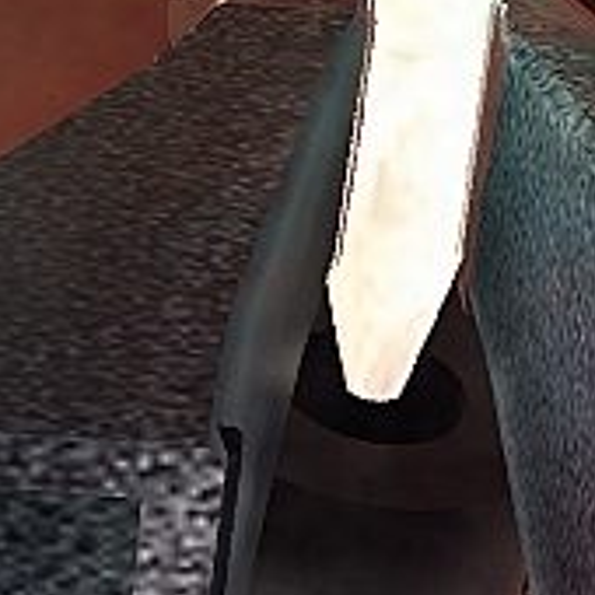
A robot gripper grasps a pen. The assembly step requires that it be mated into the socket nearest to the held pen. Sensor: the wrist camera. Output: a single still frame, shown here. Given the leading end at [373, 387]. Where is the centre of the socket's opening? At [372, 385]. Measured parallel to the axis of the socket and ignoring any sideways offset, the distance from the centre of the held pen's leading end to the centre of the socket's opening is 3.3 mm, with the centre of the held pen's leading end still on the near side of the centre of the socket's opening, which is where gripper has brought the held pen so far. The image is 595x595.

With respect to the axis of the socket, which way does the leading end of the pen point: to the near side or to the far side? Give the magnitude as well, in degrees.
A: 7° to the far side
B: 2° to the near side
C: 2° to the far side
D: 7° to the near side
D
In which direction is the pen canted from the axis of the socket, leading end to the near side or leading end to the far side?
near side
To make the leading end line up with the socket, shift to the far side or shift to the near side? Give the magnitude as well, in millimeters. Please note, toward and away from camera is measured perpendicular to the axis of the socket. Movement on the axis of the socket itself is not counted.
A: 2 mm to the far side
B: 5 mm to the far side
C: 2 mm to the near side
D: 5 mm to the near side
B
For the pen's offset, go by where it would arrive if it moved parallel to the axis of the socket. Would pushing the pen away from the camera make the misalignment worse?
No
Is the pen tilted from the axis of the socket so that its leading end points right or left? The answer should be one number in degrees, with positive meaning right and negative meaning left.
+6
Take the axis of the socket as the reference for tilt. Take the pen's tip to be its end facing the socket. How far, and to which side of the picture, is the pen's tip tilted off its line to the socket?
6° to the right
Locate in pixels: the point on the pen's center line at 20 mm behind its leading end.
[410, 98]
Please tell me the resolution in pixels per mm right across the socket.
15.2
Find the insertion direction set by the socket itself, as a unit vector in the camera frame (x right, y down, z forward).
[-0.24, 0.86, 0.44]
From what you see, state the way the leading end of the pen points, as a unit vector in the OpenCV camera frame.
[-0.14, 0.93, 0.34]
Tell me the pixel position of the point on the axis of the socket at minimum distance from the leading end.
[383, 344]
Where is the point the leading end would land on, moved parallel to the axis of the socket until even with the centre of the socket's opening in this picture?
[363, 429]
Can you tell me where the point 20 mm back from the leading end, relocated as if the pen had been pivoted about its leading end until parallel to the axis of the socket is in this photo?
[442, 120]
